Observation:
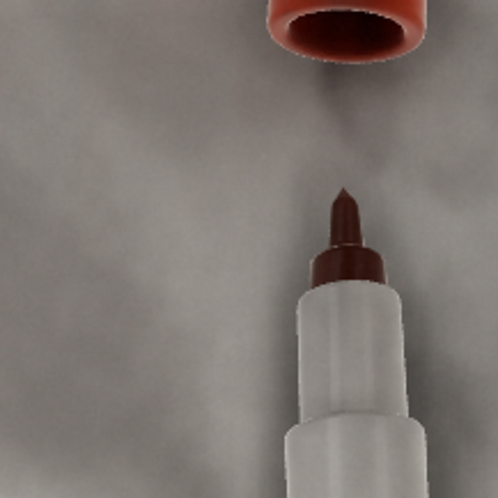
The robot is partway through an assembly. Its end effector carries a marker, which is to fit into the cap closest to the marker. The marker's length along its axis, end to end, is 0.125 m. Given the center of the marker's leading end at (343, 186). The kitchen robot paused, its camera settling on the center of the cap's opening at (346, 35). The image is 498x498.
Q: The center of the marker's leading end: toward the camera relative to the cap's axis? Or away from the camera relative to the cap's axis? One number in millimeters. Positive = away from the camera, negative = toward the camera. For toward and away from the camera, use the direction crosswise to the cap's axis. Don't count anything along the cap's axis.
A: -0.5
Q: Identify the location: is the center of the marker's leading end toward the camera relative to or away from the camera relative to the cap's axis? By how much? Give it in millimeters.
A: toward, 0.5 mm
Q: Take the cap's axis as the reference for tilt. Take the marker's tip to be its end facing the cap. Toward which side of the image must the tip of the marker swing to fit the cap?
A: Right
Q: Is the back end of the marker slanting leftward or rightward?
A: It slants rightward.
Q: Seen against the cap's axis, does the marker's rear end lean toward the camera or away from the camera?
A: toward
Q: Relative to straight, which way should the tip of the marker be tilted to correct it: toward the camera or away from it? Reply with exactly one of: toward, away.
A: toward
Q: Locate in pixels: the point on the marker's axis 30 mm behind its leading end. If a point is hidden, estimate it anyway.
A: (356, 470)
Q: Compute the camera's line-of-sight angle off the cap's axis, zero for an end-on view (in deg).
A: 71°
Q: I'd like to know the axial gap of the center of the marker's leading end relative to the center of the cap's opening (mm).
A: 14.3 mm
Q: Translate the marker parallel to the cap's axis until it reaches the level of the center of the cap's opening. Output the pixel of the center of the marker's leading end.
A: (349, 34)
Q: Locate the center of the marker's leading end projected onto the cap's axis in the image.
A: (340, 187)
